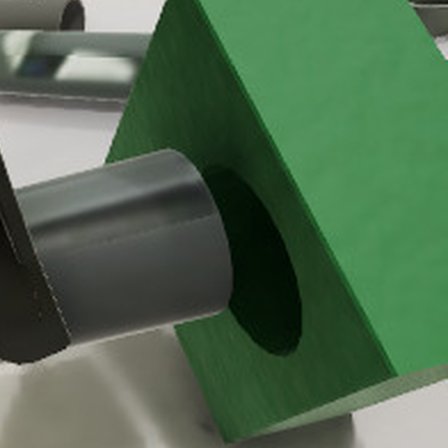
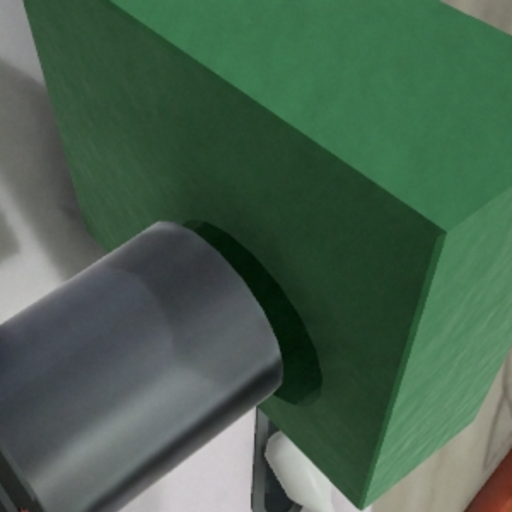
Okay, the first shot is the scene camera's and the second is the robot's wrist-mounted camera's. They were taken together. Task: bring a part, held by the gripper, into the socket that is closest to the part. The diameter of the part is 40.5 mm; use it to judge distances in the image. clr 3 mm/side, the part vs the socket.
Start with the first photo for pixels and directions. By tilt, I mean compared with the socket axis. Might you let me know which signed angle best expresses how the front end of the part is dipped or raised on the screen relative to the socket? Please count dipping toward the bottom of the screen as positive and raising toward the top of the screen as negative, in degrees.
+2°

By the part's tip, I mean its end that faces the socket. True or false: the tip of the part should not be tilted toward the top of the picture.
False

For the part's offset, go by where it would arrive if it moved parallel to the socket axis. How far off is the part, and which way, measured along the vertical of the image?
10 mm toward the top

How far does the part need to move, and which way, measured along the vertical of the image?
10 mm toward the bottom

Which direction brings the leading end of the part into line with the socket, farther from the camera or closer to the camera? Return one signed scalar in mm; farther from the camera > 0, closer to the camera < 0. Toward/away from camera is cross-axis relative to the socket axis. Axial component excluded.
-2

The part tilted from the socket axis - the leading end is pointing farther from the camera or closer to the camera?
Farther
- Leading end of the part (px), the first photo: (188, 231)
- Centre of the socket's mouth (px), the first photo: (243, 259)
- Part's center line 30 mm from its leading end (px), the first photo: (62, 262)
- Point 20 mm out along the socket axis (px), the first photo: (157, 283)
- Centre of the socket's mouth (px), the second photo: (243, 314)
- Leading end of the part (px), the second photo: (209, 309)
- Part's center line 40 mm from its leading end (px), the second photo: (45, 425)
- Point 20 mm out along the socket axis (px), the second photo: (168, 366)
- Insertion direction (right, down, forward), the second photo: [0.81, -0.54, 0.22]
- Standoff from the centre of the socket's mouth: 9 mm
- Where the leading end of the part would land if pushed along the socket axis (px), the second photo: (243, 286)
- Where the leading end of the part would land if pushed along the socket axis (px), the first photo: (225, 220)
